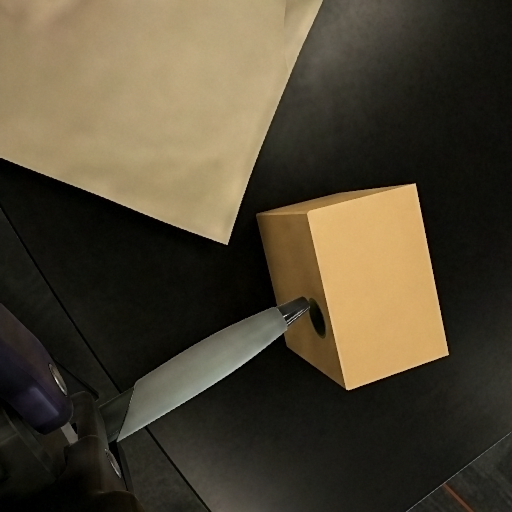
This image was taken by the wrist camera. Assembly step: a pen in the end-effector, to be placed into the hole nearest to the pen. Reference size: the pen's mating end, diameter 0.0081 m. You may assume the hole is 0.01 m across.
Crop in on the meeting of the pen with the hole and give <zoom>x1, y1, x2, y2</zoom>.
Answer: <zoom>180, 200, 370, 390</zoom>
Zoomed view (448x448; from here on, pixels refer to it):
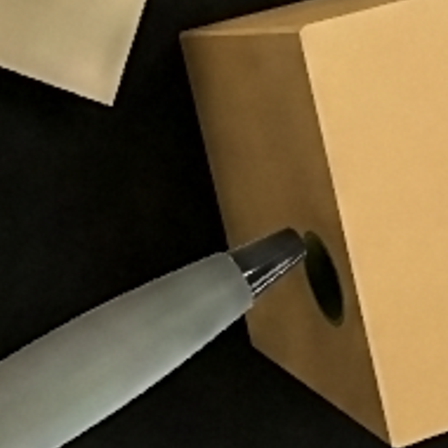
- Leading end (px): (298, 241)
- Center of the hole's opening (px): (322, 278)
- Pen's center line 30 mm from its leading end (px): (67, 381)
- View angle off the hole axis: 71.7°
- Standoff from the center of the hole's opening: 2.8 mm
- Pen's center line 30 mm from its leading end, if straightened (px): (40, 319)
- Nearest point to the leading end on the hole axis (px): (300, 285)
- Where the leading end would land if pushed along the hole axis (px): (320, 234)
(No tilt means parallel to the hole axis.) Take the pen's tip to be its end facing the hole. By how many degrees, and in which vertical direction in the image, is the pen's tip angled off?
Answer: 13.6° up
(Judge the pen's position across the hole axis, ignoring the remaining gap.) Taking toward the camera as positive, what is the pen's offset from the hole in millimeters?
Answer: 4.1 mm
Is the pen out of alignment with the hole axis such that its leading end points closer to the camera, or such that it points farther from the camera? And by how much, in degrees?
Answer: Farther, 0.7°
